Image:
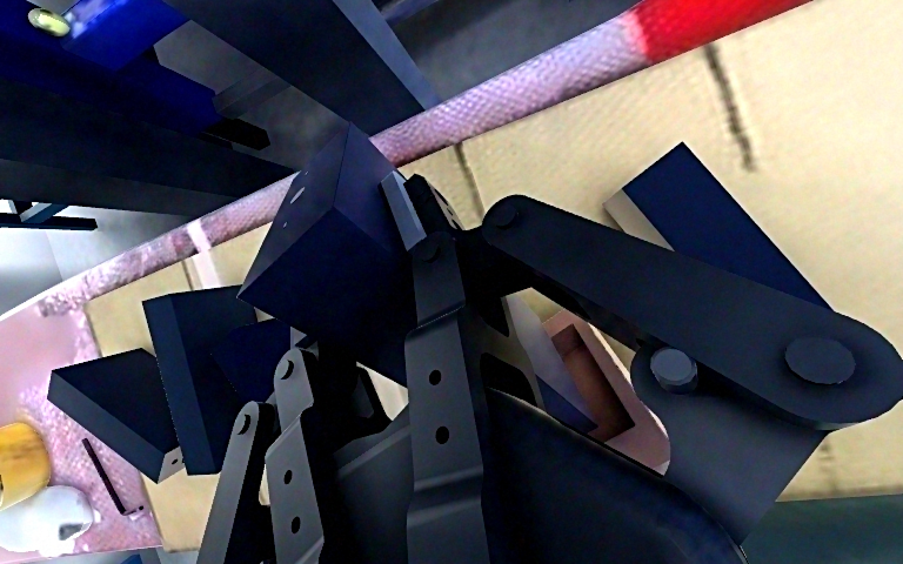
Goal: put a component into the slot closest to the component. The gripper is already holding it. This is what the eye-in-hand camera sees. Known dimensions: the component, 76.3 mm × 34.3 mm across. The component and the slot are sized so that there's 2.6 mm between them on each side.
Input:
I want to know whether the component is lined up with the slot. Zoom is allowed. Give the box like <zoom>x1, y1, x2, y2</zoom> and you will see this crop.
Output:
<zoom>150, 10, 680, 540</zoom>
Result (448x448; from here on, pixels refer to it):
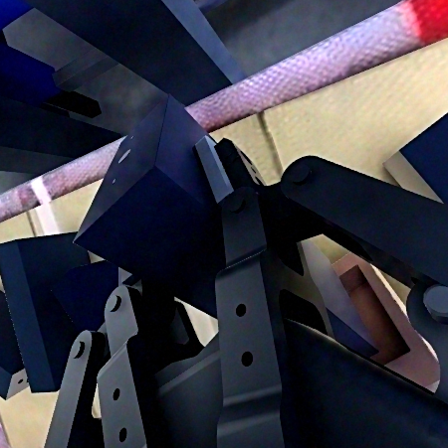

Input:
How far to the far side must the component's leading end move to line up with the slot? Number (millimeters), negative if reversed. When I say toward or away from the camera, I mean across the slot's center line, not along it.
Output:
-7

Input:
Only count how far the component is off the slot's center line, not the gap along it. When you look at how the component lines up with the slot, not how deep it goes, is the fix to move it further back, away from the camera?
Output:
No

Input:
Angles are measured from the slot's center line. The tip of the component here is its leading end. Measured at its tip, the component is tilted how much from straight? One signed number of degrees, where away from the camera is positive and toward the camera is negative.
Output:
+15°

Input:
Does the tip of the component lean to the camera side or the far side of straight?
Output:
It leans to the far side, by 15°.
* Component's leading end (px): x=328, y=310
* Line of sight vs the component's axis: 34°
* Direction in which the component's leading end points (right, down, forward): [0.61, 0.55, 0.57]
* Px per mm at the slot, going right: 1.5
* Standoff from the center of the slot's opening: 10 mm
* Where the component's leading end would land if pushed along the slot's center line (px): x=336, y=319
